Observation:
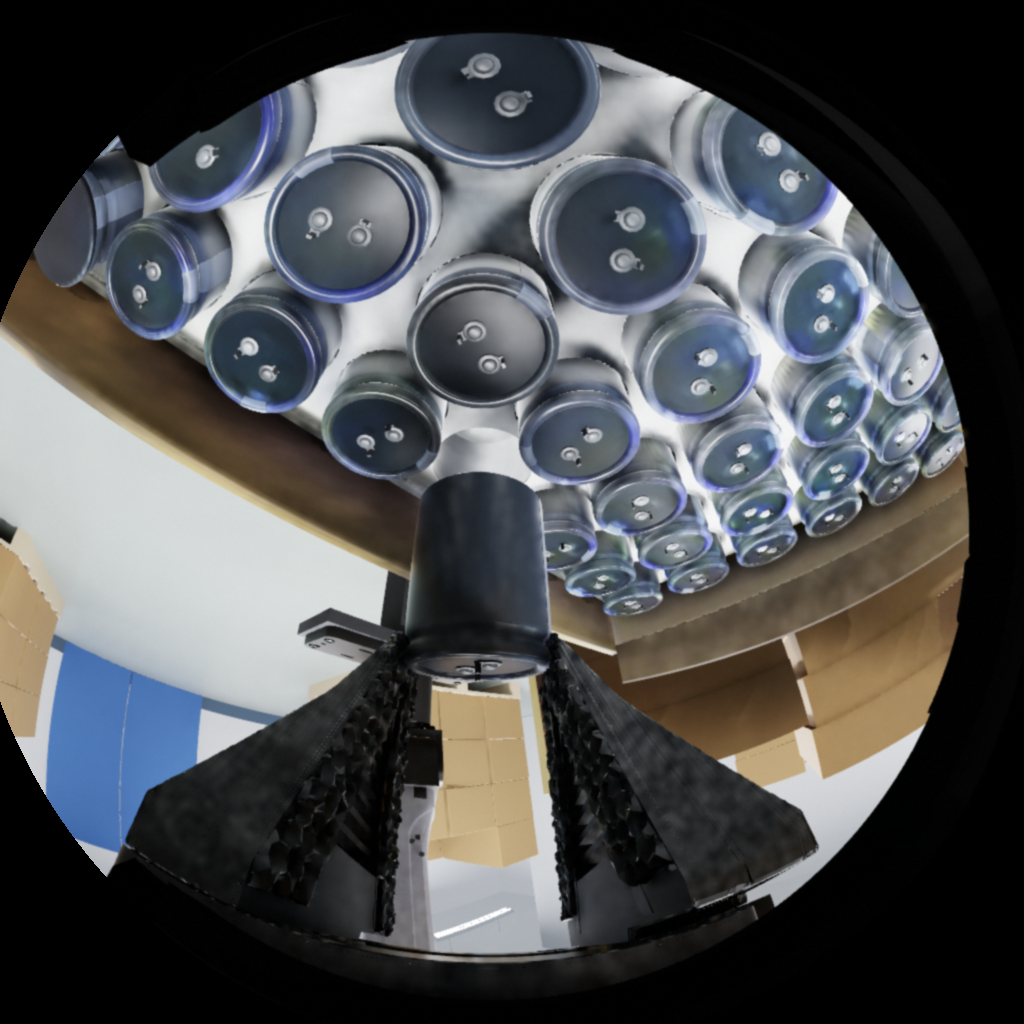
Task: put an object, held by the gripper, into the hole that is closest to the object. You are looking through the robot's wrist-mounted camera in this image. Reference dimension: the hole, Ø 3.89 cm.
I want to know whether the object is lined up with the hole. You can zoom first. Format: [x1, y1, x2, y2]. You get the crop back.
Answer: [270, 200, 790, 720]
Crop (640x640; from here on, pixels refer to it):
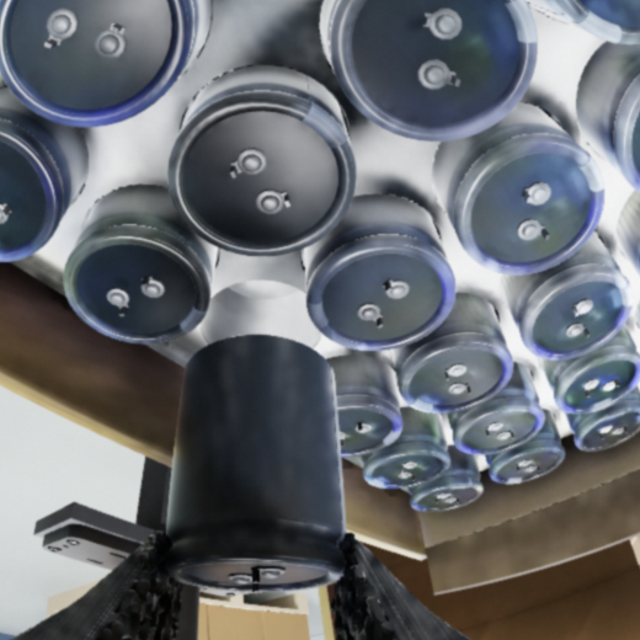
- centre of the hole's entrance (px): (261, 327)
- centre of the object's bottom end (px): (259, 379)
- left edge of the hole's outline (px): (200, 325)
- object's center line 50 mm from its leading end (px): (256, 579)
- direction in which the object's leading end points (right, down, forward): [-0.03, -0.83, 0.56]
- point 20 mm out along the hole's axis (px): (259, 377)
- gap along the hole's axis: 31.5 mm
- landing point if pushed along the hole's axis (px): (262, 295)
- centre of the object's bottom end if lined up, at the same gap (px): (258, 410)
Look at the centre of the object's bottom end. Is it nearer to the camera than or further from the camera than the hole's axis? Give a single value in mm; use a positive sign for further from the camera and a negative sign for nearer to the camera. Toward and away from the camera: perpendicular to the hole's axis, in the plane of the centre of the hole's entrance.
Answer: -14.2
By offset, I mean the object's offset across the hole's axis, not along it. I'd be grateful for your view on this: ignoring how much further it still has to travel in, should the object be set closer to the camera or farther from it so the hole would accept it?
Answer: farther
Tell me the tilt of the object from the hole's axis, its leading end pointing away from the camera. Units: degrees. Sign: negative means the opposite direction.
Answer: -2
